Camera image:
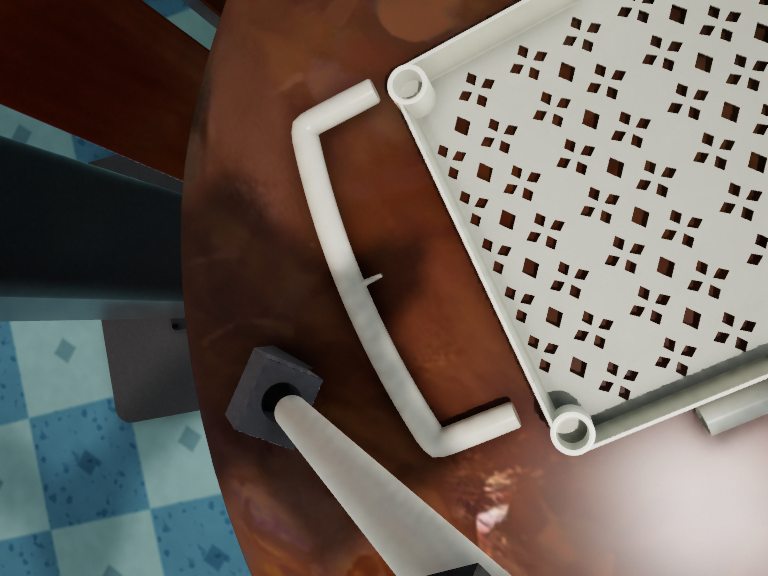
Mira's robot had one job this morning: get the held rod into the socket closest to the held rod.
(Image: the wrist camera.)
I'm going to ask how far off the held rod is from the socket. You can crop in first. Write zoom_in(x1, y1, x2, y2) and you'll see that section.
zoom_in(240, 360, 340, 460)
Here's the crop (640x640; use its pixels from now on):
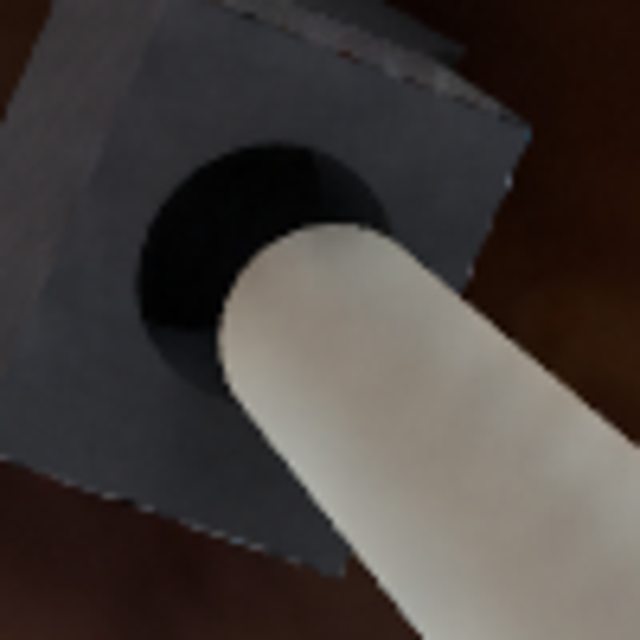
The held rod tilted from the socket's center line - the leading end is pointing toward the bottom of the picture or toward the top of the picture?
Down
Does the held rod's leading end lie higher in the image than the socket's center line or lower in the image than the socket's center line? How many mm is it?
2.4 mm lower
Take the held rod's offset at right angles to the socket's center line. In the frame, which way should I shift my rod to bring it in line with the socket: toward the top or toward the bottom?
top
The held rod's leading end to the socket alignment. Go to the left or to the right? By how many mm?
2.2 mm left
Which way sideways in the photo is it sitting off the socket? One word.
right
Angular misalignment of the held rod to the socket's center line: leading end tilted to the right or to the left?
Right
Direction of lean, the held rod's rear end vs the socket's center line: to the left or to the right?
Left
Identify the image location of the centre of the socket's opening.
[268, 274]
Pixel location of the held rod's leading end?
[329, 333]
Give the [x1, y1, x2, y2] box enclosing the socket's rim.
[137, 144, 397, 403]
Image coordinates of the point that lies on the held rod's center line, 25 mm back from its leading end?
[390, 396]
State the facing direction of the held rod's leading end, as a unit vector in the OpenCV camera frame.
[-0.28, 0.00, 0.96]
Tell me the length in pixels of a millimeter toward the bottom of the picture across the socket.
13.5
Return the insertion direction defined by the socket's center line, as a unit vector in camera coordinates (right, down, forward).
[-0.35, -0.06, 0.93]
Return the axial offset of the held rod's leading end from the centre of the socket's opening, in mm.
9.9
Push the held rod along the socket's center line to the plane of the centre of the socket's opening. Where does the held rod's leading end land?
[298, 303]
